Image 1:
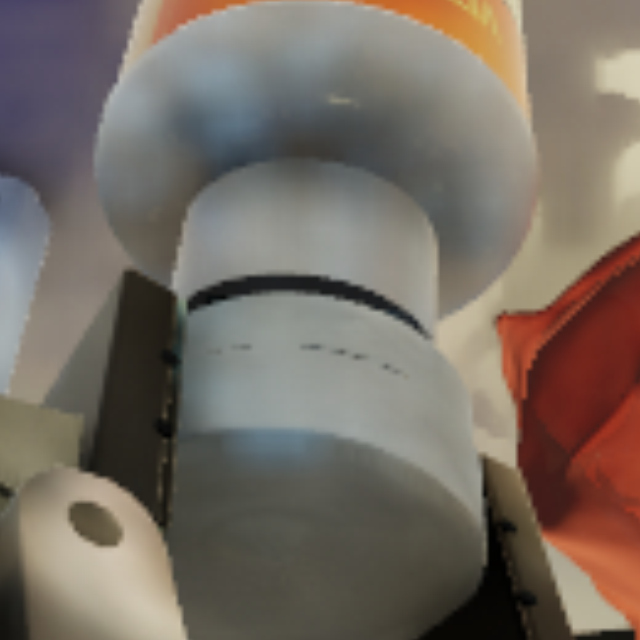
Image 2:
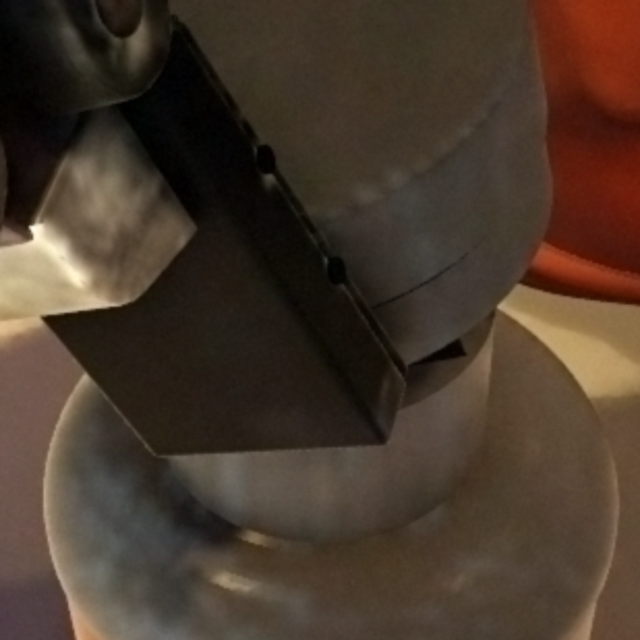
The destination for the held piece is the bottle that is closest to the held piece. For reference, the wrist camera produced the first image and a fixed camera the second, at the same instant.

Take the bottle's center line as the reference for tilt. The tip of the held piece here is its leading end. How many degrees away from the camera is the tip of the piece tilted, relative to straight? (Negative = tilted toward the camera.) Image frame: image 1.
12°

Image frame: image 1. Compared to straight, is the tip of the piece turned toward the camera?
No

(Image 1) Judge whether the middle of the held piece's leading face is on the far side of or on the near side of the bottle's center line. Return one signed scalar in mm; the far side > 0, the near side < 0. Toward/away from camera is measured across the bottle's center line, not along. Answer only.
1
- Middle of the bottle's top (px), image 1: [297, 359]
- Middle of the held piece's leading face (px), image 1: [297, 426]
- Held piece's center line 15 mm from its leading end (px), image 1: [286, 533]
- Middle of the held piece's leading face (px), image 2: [319, 217]
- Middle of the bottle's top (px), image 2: [315, 293]
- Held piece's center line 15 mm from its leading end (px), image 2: [277, 89]
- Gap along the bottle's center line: 9 mm
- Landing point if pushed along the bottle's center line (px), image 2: [320, 287]
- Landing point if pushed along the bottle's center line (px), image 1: [303, 362]

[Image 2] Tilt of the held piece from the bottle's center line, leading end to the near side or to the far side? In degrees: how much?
Far side, 3°

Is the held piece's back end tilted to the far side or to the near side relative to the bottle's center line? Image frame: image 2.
Near side
